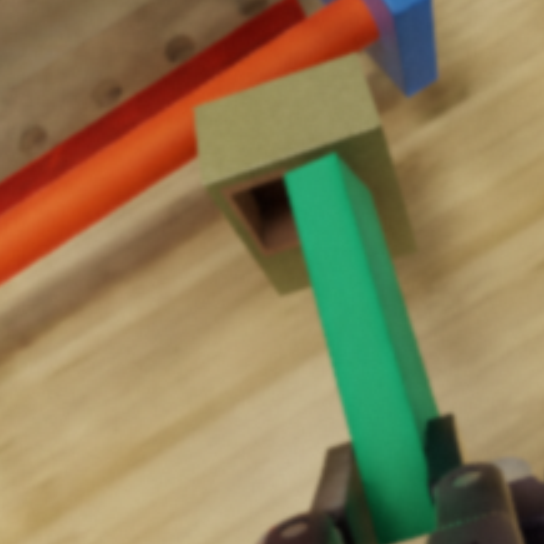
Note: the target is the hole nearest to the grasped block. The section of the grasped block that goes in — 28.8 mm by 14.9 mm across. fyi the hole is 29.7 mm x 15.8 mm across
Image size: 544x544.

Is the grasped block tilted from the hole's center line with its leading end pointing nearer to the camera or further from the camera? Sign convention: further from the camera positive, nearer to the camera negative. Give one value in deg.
-13.9

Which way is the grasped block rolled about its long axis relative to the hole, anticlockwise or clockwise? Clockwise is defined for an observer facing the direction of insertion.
Anticlockwise

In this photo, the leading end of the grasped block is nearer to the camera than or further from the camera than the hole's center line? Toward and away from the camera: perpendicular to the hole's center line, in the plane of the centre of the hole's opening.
Nearer

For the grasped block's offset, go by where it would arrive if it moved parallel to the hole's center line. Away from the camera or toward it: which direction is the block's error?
Toward the camera.

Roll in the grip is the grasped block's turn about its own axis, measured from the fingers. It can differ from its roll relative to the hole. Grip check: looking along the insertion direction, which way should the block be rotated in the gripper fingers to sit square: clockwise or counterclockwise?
Clockwise

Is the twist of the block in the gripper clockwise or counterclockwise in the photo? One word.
counterclockwise

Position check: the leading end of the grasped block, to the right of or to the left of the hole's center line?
Right

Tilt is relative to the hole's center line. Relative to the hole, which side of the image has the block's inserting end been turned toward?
Left

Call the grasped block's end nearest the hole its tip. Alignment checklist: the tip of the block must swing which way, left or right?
right

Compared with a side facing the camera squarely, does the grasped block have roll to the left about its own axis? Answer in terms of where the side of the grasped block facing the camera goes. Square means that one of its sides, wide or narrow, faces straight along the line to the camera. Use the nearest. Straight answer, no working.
Yes
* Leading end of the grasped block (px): (329, 182)
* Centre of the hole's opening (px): (273, 215)
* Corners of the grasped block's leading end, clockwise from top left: (282, 173), (334, 151), (370, 190), (324, 209)
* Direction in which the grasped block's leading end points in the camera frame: [-0.27, -0.89, 0.37]
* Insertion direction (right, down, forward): [-0.24, -0.78, 0.58]
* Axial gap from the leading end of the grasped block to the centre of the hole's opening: 8.2 mm
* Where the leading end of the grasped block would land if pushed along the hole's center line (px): (323, 161)
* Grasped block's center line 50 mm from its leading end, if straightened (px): (372, 344)
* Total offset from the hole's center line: 25.5 mm
